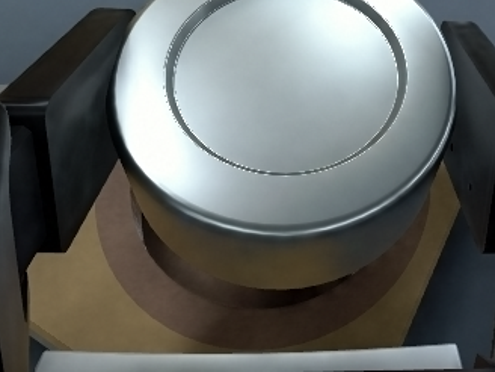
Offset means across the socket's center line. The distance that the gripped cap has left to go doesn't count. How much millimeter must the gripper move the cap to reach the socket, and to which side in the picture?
4 mm to the left
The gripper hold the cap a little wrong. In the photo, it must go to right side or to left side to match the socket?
Left side
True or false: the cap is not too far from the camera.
True
